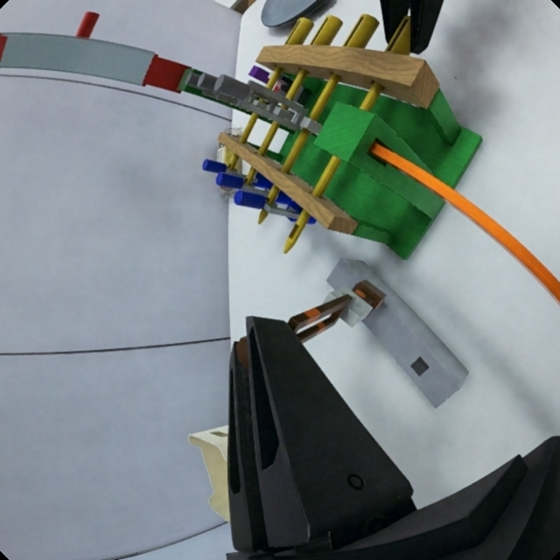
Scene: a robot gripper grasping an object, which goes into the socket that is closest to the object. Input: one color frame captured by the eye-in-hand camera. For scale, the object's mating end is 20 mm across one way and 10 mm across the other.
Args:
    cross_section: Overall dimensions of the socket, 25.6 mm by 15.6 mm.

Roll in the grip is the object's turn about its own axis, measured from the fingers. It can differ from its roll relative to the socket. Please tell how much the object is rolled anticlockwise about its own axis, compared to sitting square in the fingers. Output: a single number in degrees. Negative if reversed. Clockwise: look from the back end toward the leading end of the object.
+1

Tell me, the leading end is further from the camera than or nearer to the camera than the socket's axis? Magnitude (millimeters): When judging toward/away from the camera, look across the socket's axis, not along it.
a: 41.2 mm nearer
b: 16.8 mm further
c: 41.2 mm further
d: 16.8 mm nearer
d

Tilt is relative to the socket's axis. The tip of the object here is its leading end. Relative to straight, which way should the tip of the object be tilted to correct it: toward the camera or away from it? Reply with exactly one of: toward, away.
toward

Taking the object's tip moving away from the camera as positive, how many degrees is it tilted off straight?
10°

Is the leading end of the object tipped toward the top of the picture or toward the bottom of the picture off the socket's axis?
Up

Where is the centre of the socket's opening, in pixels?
[361, 300]

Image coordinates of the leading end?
[373, 292]

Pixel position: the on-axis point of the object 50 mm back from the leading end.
[347, 306]

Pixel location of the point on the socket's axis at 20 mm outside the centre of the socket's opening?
[347, 302]

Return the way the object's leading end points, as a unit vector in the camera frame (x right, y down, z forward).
[0.60, -0.12, 0.79]

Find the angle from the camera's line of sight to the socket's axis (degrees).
31°

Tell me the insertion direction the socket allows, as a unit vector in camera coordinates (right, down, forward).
[0.75, 0.01, 0.67]

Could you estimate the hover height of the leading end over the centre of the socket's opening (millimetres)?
10.0 mm

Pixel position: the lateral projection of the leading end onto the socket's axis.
[354, 301]

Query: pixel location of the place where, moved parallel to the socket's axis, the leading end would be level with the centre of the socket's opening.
[379, 292]

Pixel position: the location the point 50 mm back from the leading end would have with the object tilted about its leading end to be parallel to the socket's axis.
[333, 294]
